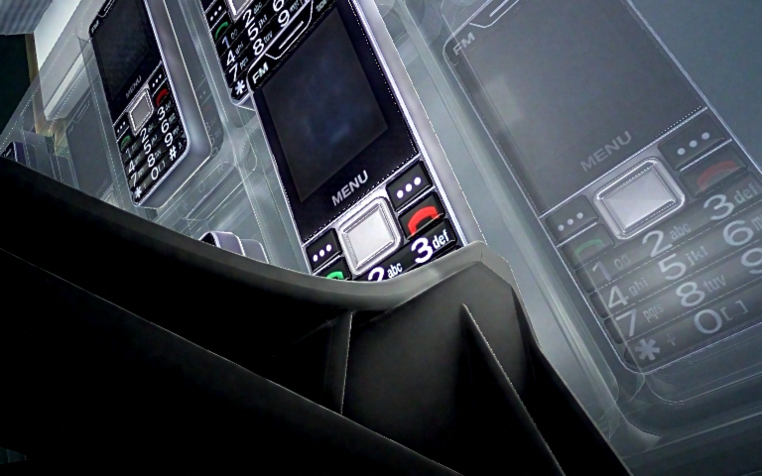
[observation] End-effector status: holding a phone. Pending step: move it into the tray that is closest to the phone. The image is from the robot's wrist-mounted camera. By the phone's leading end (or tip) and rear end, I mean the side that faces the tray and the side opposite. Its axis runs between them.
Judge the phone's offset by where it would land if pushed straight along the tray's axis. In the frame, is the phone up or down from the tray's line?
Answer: It's up from the line in the frame.

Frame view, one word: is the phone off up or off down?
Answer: up

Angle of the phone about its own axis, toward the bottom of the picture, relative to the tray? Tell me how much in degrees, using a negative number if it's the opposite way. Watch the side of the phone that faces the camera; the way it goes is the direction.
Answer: 1

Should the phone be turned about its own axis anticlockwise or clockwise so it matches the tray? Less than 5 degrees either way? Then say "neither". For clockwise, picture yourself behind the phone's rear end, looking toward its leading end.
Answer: neither

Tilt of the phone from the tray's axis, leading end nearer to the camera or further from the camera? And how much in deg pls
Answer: 2 degrees nearer

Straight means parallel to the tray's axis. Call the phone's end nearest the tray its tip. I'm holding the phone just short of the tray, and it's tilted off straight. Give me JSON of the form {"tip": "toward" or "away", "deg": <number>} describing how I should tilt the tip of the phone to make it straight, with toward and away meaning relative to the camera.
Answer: {"tip": "away", "deg": 2}
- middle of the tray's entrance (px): (378, 258)
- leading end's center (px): (378, 183)
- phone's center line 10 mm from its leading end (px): (356, 178)
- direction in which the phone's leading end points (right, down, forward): [0.65, 0.05, 0.76]
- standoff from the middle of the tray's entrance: 1.8 mm
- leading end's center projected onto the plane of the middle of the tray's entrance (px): (382, 183)
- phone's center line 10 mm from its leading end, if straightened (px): (356, 178)
